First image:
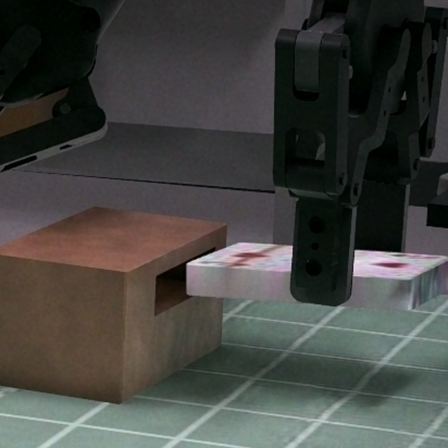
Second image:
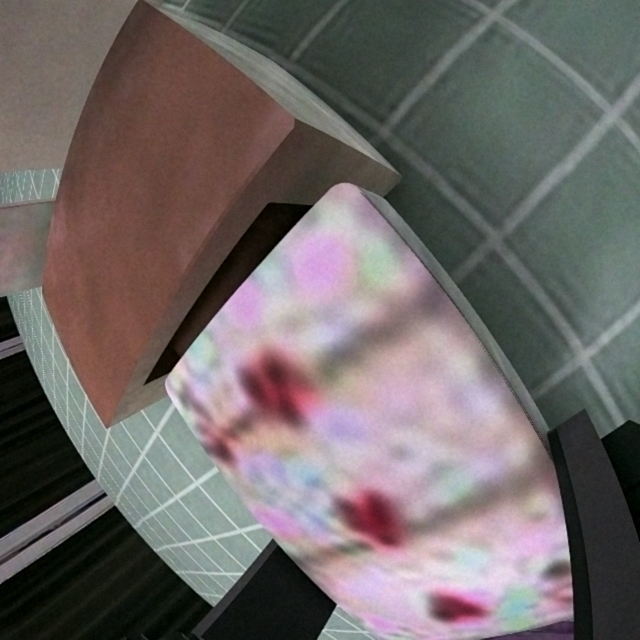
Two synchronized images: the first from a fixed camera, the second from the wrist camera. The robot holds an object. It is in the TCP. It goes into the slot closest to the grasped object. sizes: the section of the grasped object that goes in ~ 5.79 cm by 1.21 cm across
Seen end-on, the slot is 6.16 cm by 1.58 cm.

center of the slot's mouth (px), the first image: [185, 280]
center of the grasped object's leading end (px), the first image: [211, 267]
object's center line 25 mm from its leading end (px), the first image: [271, 272]
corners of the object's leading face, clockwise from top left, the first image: [184, 263], [237, 242], [236, 272], [184, 295]
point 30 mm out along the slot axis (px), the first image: [258, 290]
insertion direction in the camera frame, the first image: [-0.91, -0.11, 0.41]
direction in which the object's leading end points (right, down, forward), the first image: [-0.91, -0.06, 0.41]
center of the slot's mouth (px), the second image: [209, 312]
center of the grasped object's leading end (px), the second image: [243, 301]
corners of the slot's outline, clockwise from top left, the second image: [268, 202], [320, 205], [185, 365], [142, 386]
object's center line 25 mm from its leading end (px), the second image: [325, 419]
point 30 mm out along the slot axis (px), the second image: [294, 427]
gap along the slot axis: 6 mm
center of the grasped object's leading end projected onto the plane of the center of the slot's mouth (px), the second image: [225, 277]
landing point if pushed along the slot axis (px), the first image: [197, 266]

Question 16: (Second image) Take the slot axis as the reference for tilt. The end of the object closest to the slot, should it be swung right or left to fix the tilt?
It should be swung left.

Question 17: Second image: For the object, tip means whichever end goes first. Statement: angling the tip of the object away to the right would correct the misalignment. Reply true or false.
false

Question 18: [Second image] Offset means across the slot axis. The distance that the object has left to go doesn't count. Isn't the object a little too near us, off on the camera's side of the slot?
Yes

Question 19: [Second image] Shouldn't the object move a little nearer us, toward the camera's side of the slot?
No

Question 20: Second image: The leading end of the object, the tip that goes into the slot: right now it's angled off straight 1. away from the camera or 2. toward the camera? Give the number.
1

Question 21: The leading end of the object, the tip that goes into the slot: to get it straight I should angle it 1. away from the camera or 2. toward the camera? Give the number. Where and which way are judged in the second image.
2

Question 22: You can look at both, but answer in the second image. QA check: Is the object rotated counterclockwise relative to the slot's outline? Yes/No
No

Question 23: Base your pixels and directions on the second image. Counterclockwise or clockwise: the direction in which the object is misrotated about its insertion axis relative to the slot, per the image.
clockwise
